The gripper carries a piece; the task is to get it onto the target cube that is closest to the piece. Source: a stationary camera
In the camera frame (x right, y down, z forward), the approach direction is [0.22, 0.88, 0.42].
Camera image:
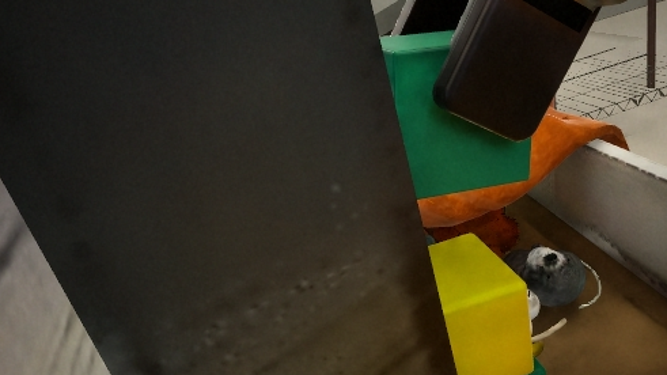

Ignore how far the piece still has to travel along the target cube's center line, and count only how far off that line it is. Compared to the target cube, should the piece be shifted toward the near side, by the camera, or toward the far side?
Toward the far side, 3.5 mm.
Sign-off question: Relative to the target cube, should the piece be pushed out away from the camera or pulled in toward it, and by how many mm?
Out away from the camera, 3.5 mm
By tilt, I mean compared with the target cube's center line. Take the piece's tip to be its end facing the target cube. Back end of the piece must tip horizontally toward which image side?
Left
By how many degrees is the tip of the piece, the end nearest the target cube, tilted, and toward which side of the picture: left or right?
8° to the left
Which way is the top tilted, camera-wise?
Away from the camera.
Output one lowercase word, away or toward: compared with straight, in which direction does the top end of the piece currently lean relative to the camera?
away
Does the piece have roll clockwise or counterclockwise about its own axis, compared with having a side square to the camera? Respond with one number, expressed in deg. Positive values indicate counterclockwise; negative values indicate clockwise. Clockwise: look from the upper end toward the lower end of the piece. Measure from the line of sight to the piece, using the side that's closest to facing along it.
24
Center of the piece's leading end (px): x=436, y=171
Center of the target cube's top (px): x=444, y=270
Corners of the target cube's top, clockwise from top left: x=374, y=261, x=471, y=228, x=527, y=280, x=411, y=321
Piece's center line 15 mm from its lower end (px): x=436, y=106
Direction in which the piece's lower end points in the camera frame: [0.07, 0.93, 0.36]
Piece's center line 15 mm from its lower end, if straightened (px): x=426, y=109
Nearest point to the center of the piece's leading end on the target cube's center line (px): x=427, y=166
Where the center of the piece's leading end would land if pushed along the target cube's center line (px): x=453, y=276
